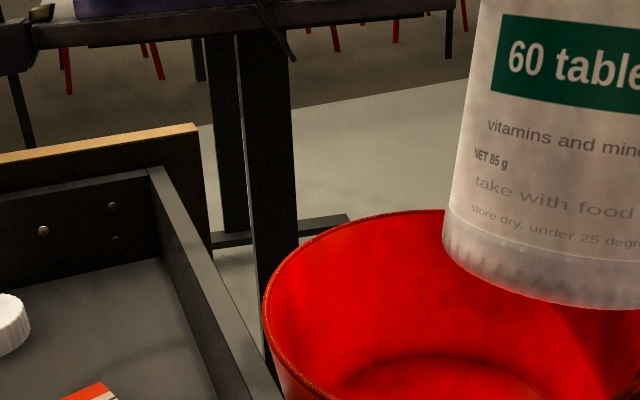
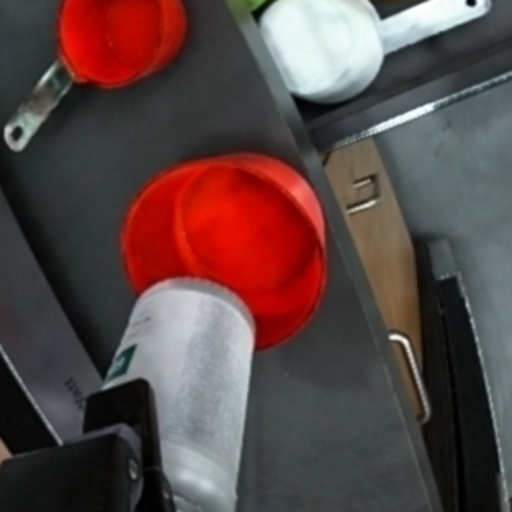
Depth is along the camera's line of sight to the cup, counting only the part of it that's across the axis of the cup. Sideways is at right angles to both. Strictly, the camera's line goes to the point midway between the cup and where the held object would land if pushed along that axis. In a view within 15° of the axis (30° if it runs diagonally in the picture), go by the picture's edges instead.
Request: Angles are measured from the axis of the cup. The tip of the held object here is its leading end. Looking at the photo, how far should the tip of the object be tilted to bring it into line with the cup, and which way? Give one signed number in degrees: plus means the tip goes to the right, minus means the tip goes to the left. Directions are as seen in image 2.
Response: 14°
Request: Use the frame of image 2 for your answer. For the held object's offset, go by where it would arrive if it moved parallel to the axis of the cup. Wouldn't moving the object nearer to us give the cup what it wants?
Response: Yes
